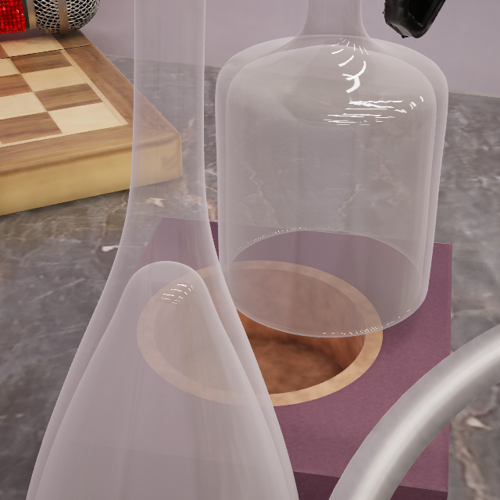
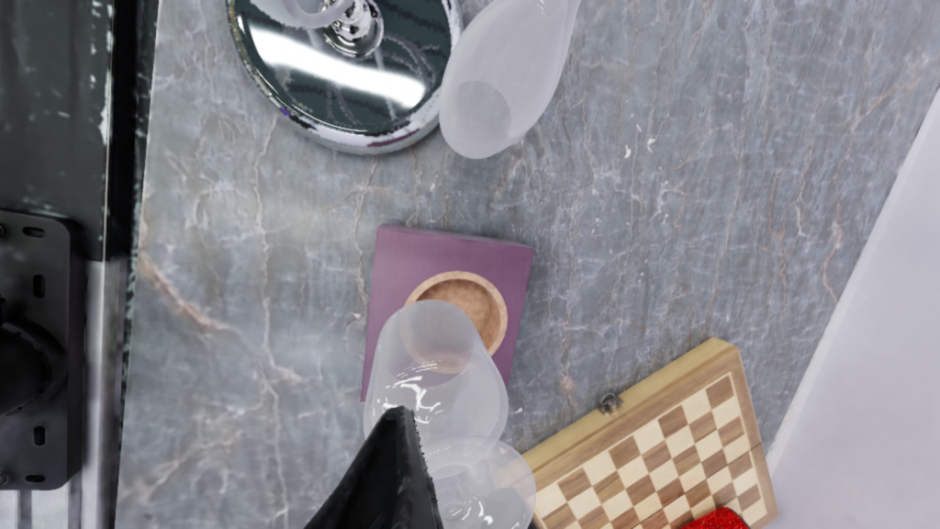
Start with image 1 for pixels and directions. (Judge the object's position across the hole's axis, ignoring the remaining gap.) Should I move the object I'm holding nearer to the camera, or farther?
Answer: I should move it nearer.
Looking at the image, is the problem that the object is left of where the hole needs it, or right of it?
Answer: It's right of it.
